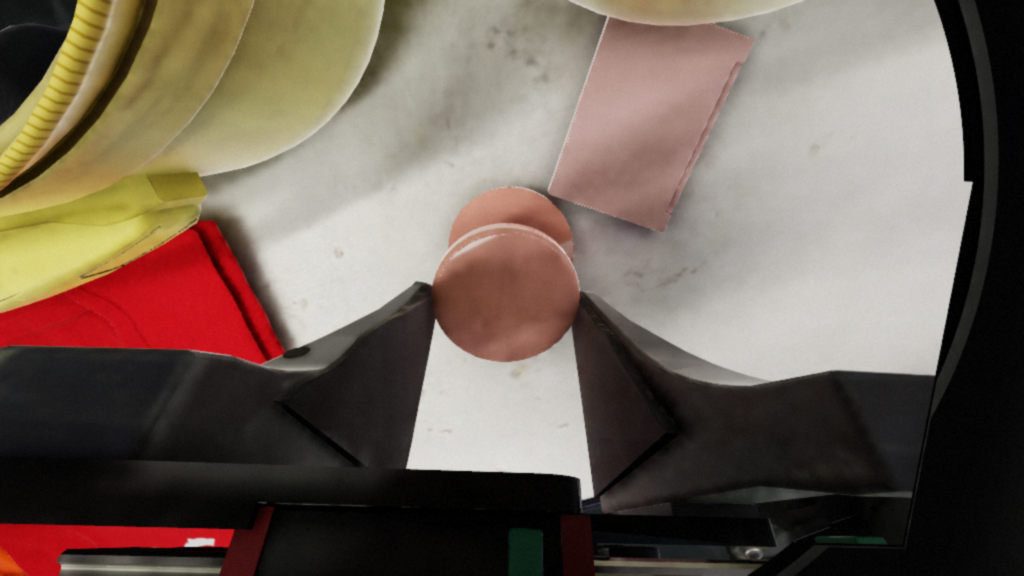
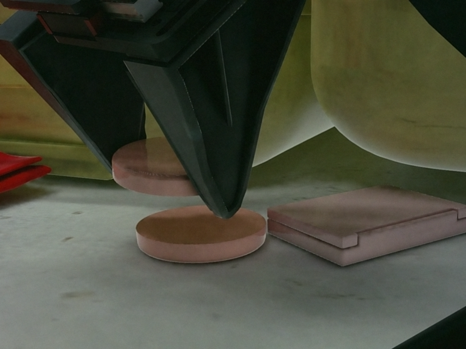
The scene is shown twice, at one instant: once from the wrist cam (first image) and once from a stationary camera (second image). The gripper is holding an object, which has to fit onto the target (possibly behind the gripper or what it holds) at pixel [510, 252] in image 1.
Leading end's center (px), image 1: (505, 292)
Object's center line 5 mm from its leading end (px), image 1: (506, 298)
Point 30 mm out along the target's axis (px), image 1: (504, 273)
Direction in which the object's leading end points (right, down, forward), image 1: [-0.04, -0.41, 0.91]
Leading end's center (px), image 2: (181, 172)
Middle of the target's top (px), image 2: (201, 222)
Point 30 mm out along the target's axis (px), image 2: (198, 155)
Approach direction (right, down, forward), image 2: [0.03, 0.97, 0.22]
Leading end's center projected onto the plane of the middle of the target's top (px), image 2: (184, 228)
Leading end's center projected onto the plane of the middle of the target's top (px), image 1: (510, 273)
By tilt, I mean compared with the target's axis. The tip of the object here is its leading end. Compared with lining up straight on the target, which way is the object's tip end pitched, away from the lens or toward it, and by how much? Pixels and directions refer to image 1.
Toward the lens, 2°
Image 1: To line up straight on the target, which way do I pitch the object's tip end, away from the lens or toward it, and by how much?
Away from the lens, 2°
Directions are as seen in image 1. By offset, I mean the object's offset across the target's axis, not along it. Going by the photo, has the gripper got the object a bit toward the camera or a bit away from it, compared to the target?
A bit away from the camera, 9.8 mm.
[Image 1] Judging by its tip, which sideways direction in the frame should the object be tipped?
Right
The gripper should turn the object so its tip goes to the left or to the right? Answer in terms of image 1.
So the tip goes to the right.
